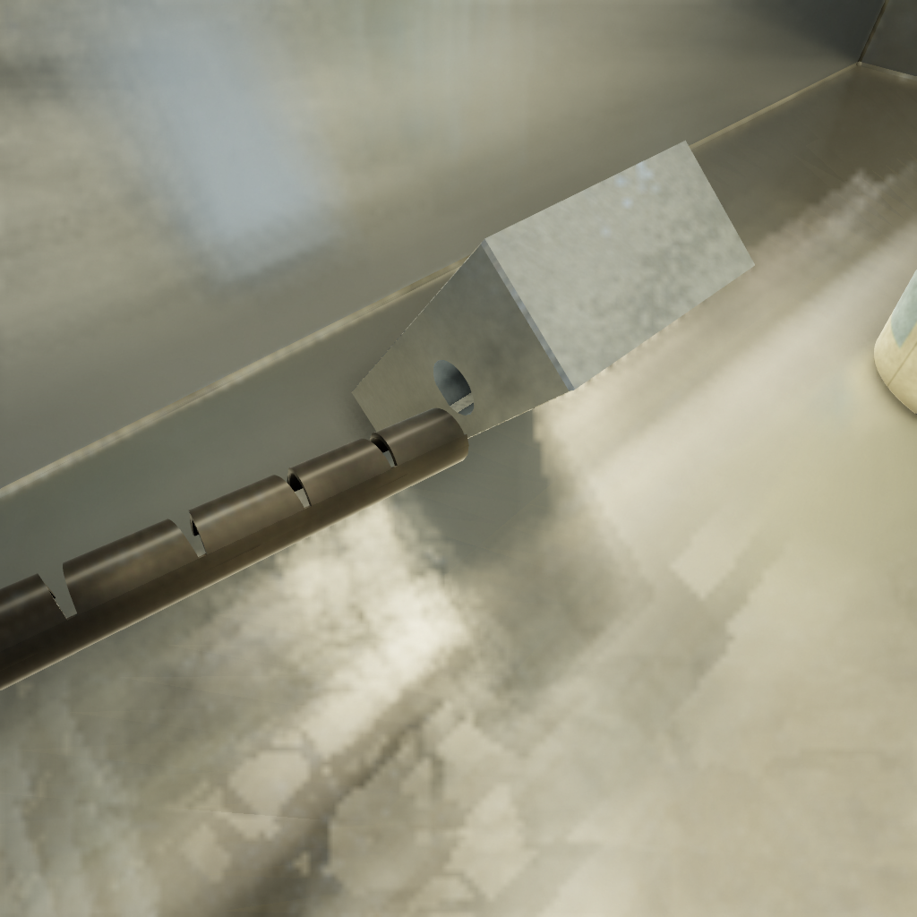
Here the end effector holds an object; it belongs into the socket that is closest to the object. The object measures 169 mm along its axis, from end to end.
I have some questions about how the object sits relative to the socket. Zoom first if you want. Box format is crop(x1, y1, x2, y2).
crop(210, 260, 580, 630)
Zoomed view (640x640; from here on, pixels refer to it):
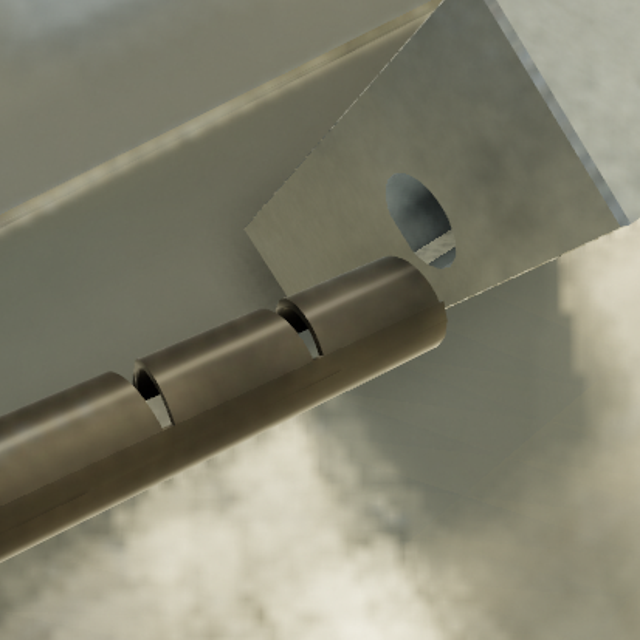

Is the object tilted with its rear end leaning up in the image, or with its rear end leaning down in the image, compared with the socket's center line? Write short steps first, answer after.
Leading end at (414, 300)
30 mm back along its center line: (154, 417)
If it were straight, that would be at (166, 461)
The difference has a component of 43.7 px up in the image
At about 11.1 px/mm, that's 43.7 / 11.1 = 3.9 mm
Its rear end leans asin(3.9 / 30) = 7° that way, so its leading end points down in the image
So: Up

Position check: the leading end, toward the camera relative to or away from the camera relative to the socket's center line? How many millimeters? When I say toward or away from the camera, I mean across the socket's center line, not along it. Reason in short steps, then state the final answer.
Leading end at (414, 300), socket at (420, 222)
Gap along the axis ≈ 7.3 mm
Pushed straight in, it lands at (466, 266)
Its miss has a component of 15.5 px toward the camera
Scale that way ≈ 4.31 px/mm
Offset = 15.5 / 4.31 = 3.6 mm
So: Toward, 3.6 mm

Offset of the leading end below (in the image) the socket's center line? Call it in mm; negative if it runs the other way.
6.7

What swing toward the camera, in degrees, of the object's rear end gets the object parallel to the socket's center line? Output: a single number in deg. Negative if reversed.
-8

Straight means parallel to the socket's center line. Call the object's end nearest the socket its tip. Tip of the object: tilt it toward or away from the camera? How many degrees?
Toward, 8°
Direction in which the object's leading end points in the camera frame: [0.75, -0.37, 0.54]
